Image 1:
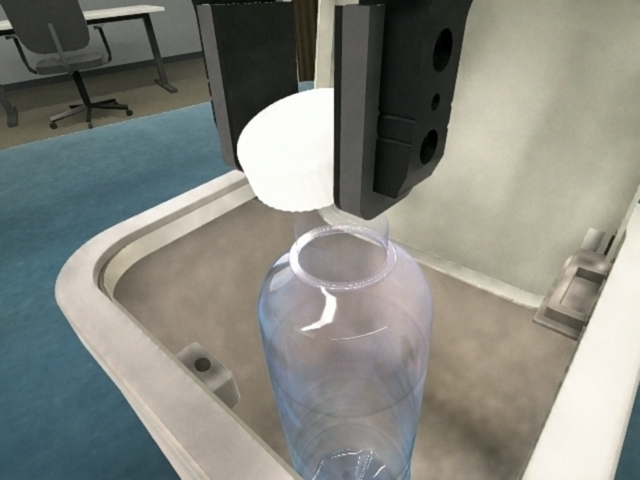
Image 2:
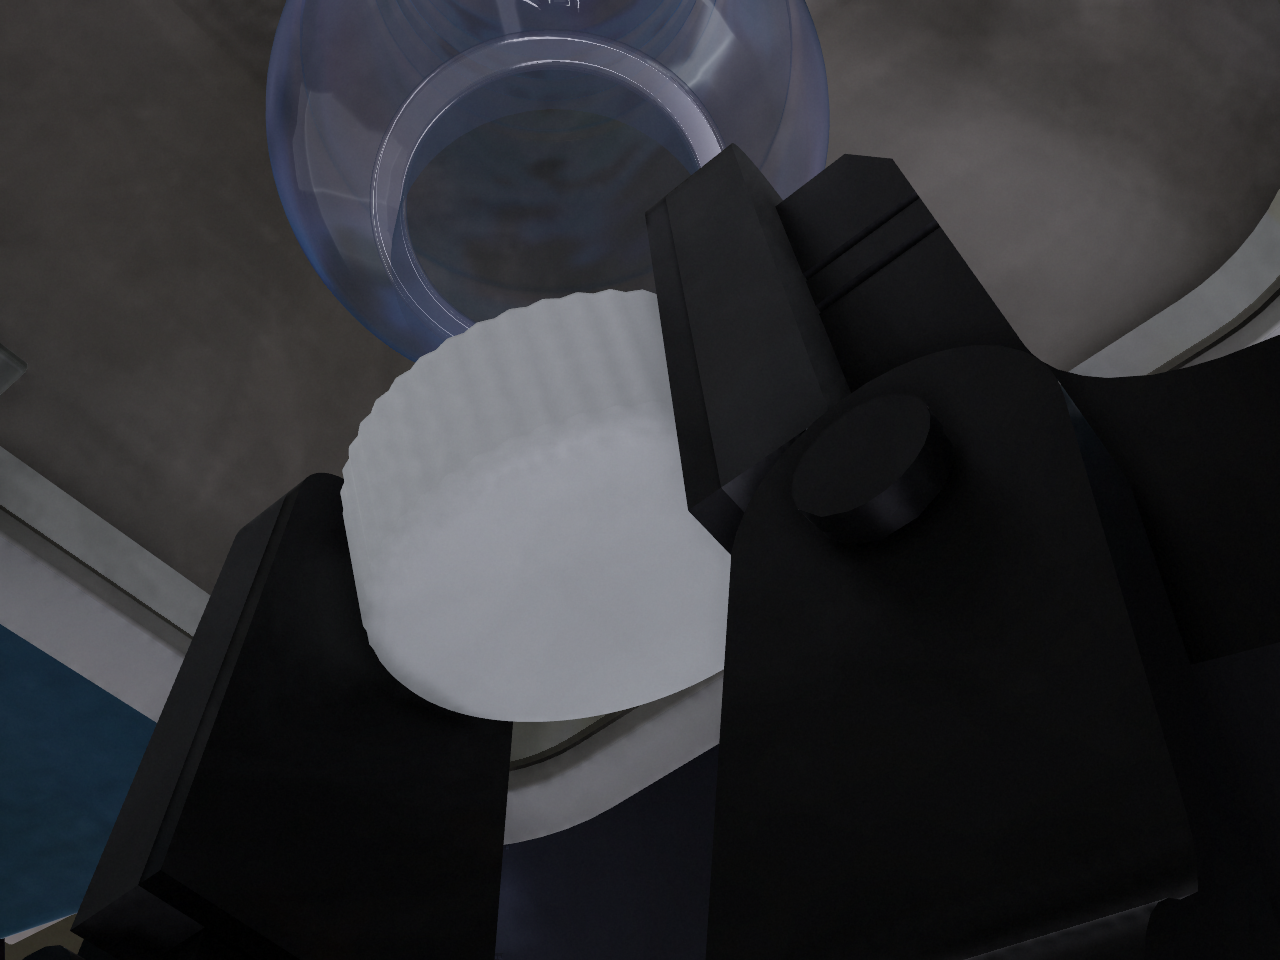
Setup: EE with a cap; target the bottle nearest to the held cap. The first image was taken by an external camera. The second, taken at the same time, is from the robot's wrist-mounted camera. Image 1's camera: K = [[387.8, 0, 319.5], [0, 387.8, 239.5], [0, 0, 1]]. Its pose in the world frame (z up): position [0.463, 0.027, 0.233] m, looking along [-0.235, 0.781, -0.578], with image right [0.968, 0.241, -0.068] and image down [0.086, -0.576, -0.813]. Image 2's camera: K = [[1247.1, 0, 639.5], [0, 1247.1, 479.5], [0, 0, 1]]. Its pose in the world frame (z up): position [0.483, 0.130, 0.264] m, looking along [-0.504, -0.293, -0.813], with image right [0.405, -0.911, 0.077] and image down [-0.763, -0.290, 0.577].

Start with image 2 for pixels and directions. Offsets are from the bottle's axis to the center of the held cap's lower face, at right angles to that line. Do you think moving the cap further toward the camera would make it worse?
No

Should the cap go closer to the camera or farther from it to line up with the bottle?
Closer

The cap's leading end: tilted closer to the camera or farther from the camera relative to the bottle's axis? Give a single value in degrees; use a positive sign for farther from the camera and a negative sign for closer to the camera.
-13.9

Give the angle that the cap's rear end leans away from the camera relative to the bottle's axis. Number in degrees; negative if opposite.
13.9

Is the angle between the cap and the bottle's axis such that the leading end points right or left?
left

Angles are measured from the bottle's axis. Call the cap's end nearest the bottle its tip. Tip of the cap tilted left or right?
Left

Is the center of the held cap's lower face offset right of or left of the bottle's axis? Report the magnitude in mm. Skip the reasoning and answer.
right, 0.5 mm

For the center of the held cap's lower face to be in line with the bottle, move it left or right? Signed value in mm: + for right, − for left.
-0.5

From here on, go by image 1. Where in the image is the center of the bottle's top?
(342, 252)

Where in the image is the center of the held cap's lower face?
(314, 164)

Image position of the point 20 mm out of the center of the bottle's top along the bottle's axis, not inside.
(339, 189)

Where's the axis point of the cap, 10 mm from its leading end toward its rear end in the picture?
(301, 129)

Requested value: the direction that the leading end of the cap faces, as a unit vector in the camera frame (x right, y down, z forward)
[0.26, 0.63, 0.73]

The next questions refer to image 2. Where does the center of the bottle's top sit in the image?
(555, 219)

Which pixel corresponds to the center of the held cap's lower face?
(575, 467)

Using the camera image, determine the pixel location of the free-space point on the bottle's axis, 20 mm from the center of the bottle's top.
(561, 334)

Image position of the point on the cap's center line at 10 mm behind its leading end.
(612, 582)

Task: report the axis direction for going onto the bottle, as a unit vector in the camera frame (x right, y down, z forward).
[-0.08, -0.58, 0.81]

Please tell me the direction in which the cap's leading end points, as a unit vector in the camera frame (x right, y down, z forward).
[-0.27, -0.73, 0.63]

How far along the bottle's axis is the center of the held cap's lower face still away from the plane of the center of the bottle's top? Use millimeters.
28.1 mm

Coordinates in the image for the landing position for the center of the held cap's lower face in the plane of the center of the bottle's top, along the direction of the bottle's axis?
(564, 283)

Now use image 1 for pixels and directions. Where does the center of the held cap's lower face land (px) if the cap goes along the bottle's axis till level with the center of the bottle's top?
(321, 256)

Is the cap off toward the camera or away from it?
toward

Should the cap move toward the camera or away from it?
away

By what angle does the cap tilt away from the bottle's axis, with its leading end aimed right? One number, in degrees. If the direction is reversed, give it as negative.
11.5

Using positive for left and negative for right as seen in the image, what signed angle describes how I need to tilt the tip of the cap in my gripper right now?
11.5°
